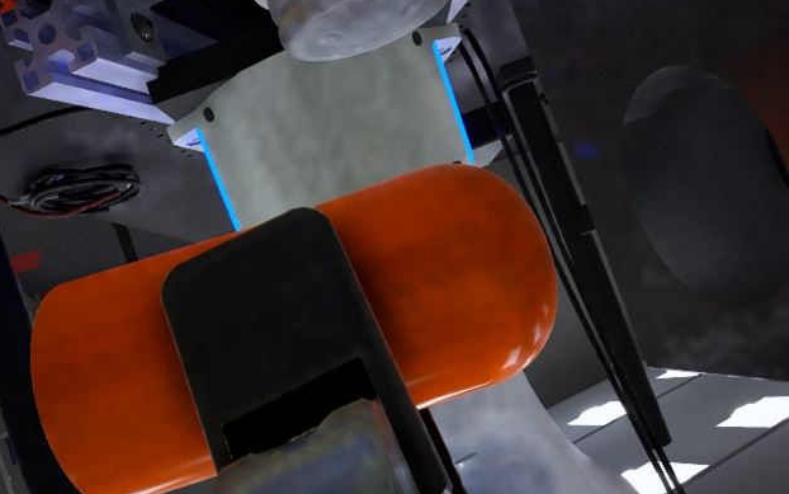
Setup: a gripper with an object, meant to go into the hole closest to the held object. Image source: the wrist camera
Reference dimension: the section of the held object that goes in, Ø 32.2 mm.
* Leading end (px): (546, 243)
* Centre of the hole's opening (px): (697, 189)
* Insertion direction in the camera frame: [0.92, -0.33, 0.20]
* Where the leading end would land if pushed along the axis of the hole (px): (685, 192)
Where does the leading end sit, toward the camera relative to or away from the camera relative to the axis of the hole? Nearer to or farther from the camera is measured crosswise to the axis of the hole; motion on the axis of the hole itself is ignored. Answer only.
Away
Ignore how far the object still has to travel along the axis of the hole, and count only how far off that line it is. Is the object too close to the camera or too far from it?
Too far
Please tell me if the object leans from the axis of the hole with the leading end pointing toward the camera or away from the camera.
Toward
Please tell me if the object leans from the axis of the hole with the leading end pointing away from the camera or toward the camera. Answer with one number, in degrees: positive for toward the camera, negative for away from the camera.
15
